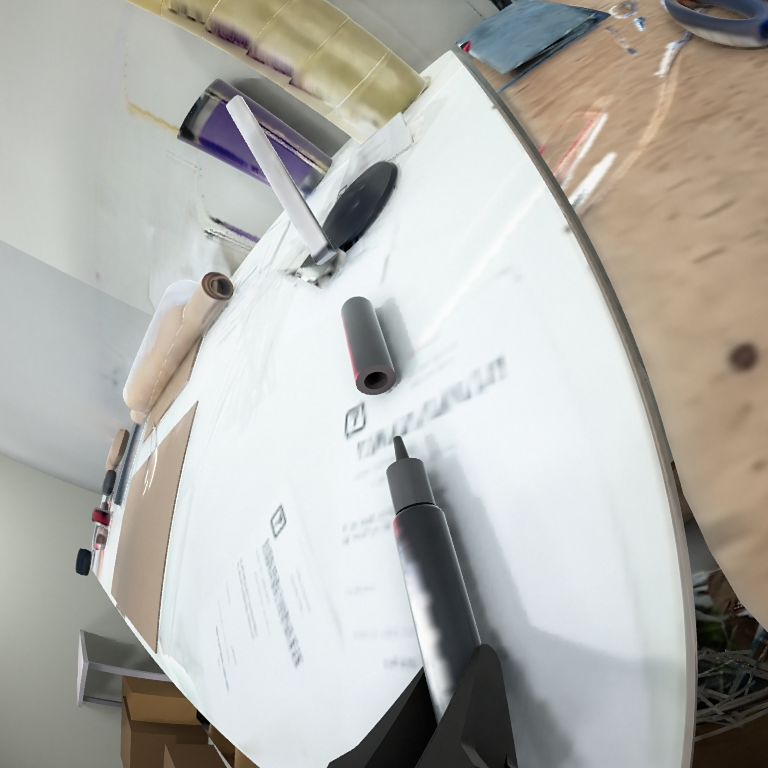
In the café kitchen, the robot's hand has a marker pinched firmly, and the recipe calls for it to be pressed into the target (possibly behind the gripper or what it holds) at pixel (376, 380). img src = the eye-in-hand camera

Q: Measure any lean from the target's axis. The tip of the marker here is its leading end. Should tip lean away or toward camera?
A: toward
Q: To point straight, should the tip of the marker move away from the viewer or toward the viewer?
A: toward
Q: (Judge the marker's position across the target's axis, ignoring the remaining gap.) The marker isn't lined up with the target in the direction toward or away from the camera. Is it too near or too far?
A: Too near
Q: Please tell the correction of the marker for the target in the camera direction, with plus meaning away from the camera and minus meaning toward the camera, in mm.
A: +2 mm
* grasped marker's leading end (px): (397, 437)
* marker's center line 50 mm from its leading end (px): (435, 589)
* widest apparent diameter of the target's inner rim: 24 px
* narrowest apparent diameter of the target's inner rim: 17 px
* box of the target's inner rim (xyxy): [364, 371, 387, 389]
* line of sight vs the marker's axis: 52 degrees
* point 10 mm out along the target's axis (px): (381, 400)
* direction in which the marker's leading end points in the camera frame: [-0.17, -0.67, 0.72]
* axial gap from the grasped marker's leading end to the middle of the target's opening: 29 mm
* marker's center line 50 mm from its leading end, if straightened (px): (440, 590)
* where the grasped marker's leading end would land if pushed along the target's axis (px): (379, 375)
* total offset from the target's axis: 3 mm
